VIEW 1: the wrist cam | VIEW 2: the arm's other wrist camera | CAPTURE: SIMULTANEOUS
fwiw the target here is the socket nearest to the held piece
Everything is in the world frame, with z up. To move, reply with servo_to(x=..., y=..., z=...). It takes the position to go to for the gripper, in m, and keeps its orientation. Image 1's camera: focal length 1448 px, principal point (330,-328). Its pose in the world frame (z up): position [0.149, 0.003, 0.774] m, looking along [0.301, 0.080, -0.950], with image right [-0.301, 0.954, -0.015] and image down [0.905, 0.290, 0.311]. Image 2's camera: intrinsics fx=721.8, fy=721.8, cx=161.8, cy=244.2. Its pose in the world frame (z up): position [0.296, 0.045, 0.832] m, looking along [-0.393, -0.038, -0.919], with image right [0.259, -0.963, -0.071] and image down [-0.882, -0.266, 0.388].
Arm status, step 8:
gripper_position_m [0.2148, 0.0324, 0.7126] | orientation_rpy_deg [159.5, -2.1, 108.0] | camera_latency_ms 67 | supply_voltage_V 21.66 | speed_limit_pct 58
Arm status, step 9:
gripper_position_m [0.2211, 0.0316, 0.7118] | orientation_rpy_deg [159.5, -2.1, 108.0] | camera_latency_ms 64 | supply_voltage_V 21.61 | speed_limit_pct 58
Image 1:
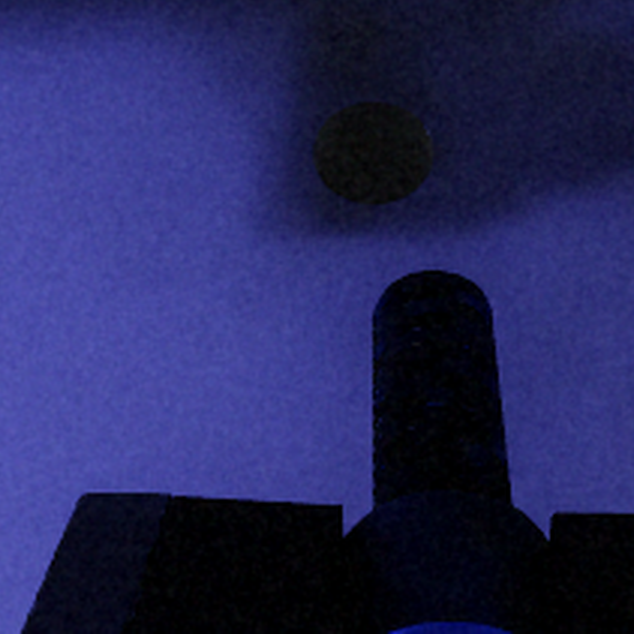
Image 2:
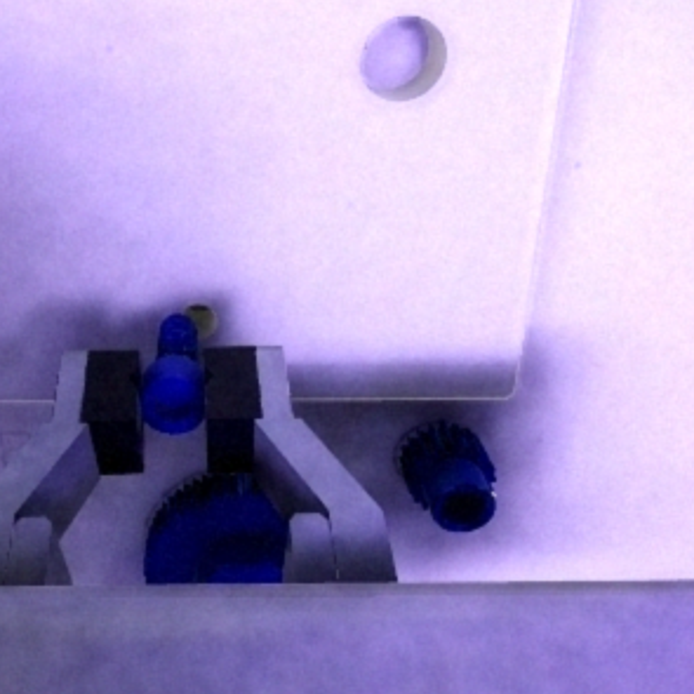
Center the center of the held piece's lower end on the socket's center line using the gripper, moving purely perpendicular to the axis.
servo_to(x=0.2181, y=0.0265, z=0.7118)
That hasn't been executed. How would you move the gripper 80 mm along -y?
servo_to(x=0.2211, y=-0.0484, z=0.7118)
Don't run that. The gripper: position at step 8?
[0.2148, 0.0324, 0.7126]
